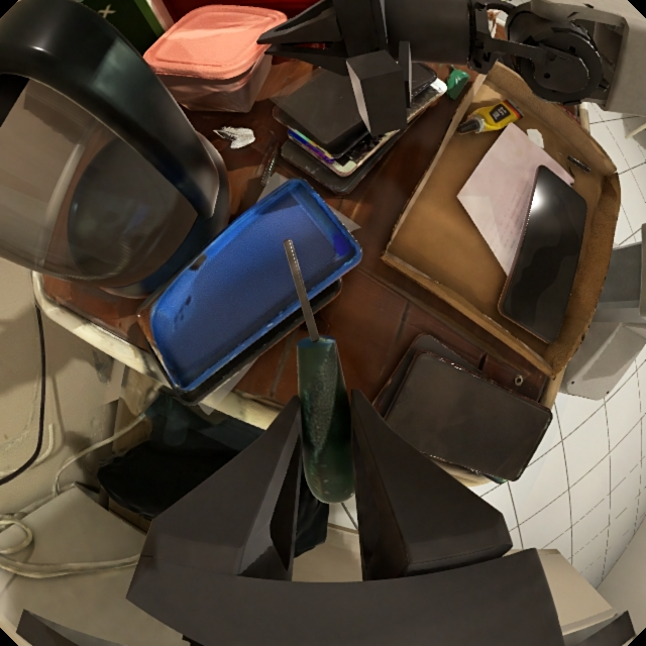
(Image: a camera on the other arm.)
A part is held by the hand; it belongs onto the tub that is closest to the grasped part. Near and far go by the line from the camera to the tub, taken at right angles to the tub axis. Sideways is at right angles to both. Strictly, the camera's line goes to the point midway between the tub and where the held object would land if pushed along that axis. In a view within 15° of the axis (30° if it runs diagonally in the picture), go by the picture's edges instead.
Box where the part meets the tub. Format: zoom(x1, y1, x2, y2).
zoom(110, 0, 350, 240)
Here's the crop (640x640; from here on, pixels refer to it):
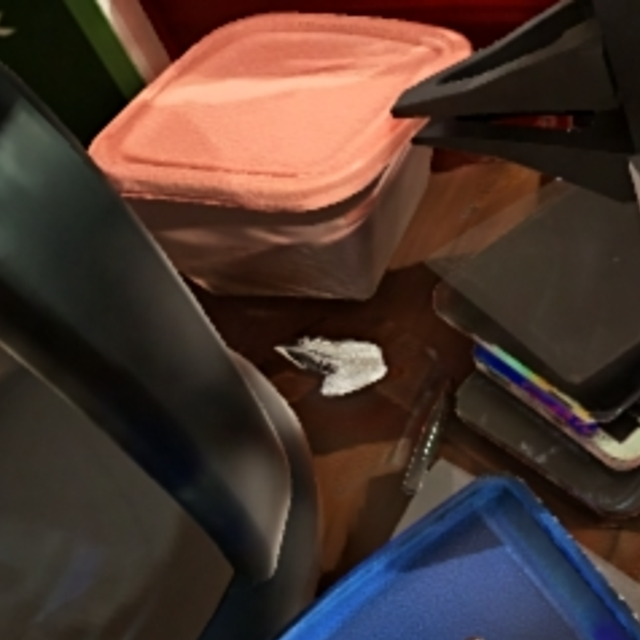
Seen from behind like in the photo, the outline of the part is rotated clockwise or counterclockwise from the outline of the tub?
clockwise
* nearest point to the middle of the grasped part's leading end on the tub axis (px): [263, 111]
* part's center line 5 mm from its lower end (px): [276, 93]
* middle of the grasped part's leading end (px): [279, 104]
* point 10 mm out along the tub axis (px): [263, 111]
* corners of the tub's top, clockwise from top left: [212, 63], [460, 51], [354, 229], [90, 238]
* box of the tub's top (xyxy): [90, 51, 460, 238]
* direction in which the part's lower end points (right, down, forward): [-0.07, 0.04, 1.00]
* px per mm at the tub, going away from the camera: 1.5
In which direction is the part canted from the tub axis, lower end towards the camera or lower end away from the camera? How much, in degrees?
towards, 1°
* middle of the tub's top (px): [272, 130]
